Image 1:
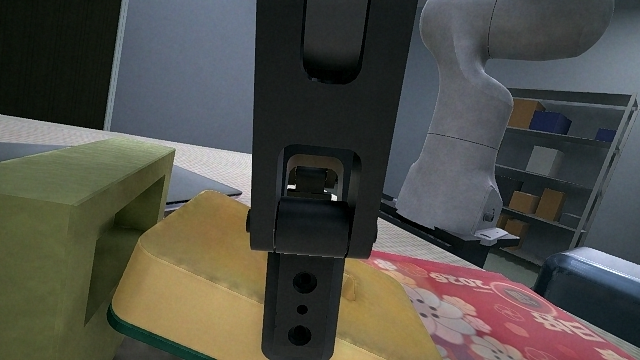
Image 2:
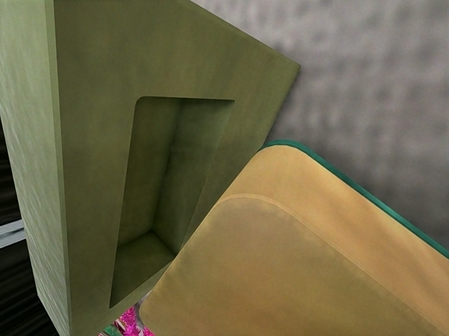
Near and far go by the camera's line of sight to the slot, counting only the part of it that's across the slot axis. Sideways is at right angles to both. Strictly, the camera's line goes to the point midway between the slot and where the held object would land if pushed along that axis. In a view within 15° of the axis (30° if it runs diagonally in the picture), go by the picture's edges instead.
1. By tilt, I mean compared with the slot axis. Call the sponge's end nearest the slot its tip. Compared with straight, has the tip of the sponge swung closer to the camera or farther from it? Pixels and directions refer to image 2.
closer
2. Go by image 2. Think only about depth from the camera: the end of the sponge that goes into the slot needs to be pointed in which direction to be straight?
Away from the camera
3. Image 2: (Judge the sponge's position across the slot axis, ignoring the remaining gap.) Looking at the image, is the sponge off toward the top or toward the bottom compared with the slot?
It's off toward the top of the image.
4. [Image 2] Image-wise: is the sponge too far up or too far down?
Too far up
